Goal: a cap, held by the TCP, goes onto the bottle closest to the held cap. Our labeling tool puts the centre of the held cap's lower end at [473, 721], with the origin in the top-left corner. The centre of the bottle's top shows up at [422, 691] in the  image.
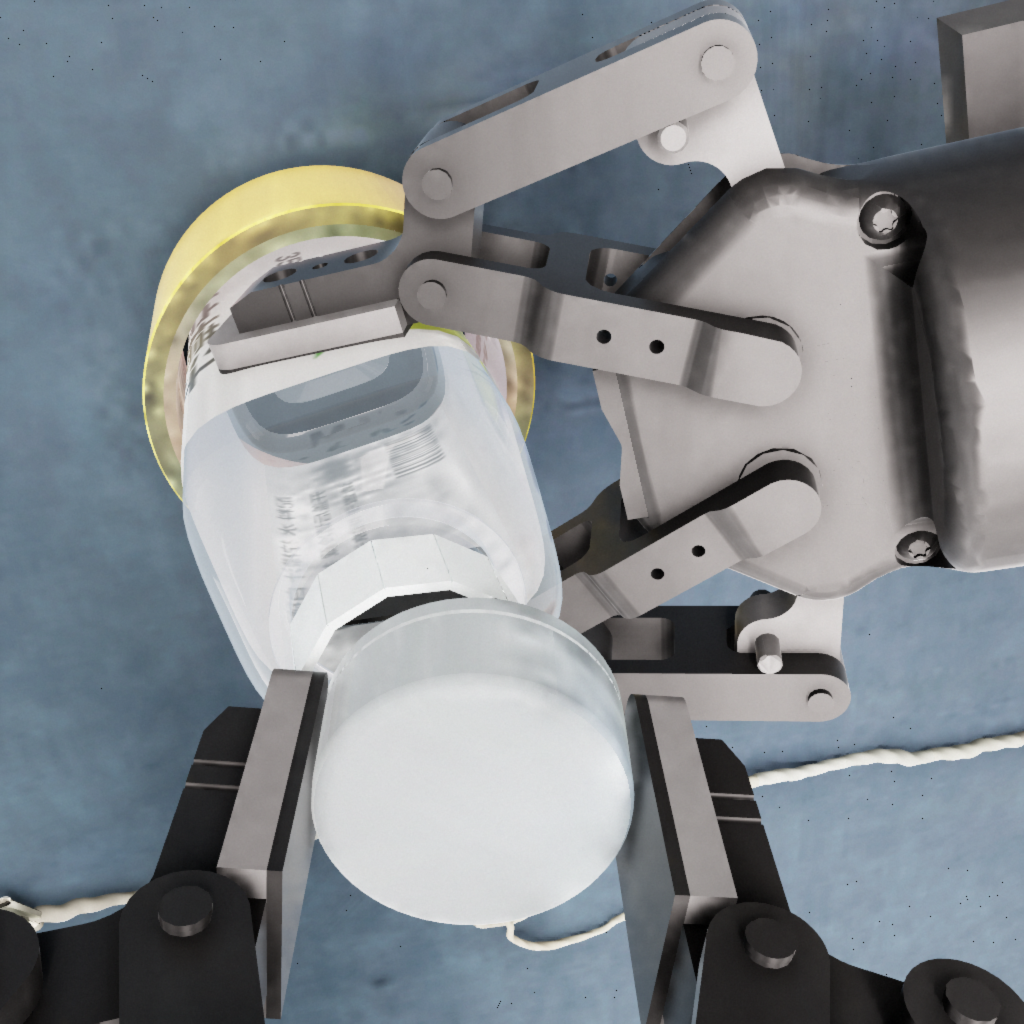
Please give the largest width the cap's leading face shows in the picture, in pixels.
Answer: 298

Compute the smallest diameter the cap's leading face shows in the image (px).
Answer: 236

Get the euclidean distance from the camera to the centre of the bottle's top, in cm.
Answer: 16.6 cm

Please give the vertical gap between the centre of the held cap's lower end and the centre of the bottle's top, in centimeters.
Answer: 0.59

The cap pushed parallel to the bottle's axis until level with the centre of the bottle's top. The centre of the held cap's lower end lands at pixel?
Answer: [465, 697]

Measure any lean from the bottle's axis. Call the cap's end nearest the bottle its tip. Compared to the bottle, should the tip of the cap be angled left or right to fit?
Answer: Left.

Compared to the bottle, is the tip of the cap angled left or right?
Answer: Right.

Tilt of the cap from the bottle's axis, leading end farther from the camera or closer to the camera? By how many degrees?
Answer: 0.8 degrees closer

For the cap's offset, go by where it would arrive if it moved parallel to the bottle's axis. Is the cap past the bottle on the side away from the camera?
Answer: Yes

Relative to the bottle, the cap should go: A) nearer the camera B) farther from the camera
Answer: A

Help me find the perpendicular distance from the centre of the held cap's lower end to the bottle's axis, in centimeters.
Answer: 0.63

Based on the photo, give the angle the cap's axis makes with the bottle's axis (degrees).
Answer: 11.9
